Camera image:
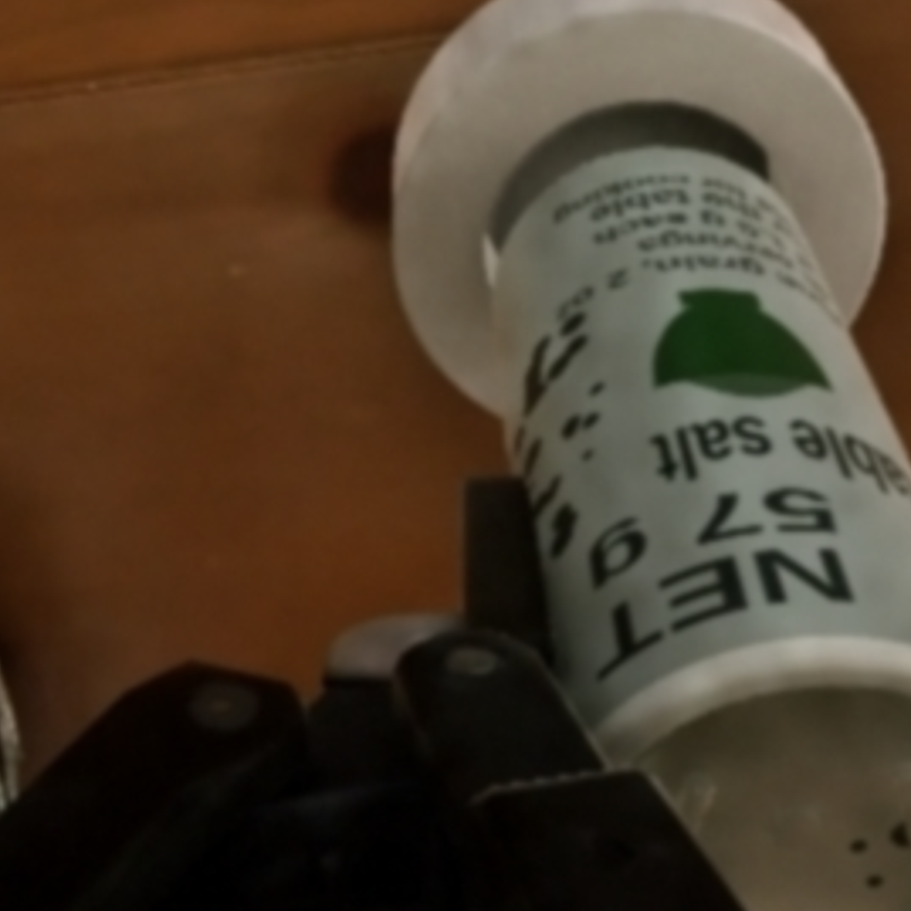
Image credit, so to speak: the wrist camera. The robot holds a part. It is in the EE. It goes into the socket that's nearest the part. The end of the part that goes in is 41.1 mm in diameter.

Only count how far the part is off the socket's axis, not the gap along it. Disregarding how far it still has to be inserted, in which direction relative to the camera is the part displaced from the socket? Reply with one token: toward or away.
toward
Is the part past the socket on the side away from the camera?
No
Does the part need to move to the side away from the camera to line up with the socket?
Yes
